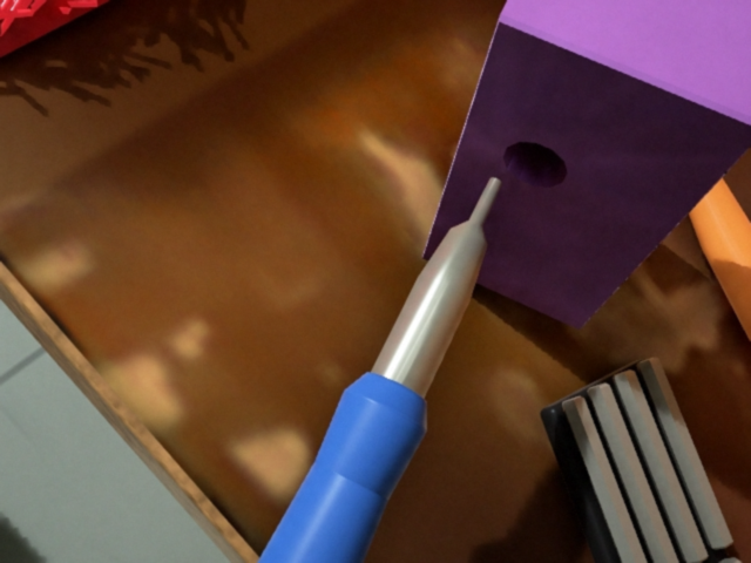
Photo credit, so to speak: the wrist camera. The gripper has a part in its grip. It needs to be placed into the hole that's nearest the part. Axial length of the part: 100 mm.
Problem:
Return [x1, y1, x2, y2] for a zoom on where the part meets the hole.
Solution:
[290, 50, 620, 380]
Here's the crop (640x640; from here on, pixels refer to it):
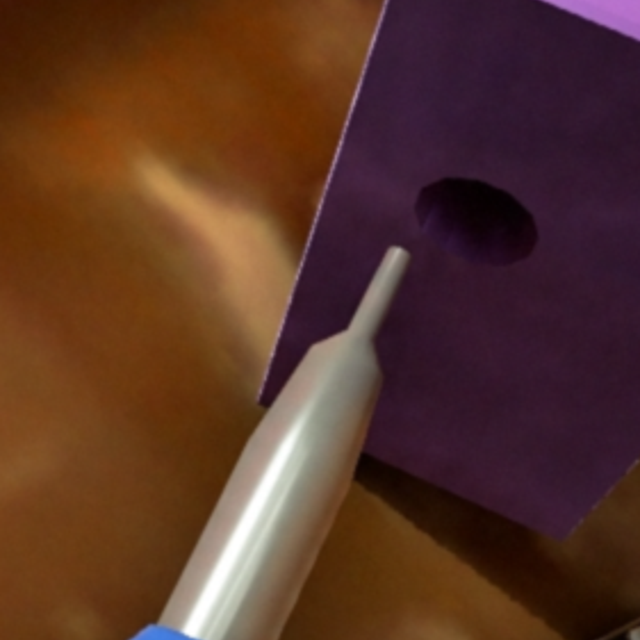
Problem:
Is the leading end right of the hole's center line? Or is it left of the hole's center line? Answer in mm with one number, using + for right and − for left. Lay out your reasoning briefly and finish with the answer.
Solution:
Leading end at (400, 254), hole at (475, 223)
Gap along the axis ≈ 2.3 mm
Pushed straight in, it lands at (413, 226)
Its miss has a component of 54.9 px left
Scale that way ≈ 16.68 px/mm
Offset = 54.9 / 16.68 = 3.3 mm
Final answer: -3.3
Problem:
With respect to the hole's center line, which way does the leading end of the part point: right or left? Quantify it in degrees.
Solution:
1° right
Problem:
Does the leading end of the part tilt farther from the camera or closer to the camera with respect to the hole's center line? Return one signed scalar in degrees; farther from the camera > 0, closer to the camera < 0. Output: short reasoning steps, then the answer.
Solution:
Leading end at (400, 254)
20 mm back along its center line: (261, 544)
If it were straight, that would be at (271, 527)
The difference has a component of 23.6 px farther from the camera
At about 7.0 px/mm, that's 23.6 / 7.0 = 3.4 mm
Its back end leans asin(3.4 / 20) = 10° that way, so its leading end points closer to the camera
Final answer: -10
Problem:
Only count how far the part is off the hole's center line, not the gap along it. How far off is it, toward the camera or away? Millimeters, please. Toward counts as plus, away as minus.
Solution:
-2.7 mm
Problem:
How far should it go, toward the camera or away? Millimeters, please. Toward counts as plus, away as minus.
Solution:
+2.7 mm
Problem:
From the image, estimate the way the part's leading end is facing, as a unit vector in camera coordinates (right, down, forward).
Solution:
[0.44, -0.86, 0.25]
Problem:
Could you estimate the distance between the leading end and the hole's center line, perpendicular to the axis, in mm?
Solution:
4.3
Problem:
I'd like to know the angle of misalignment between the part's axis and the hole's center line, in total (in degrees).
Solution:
10
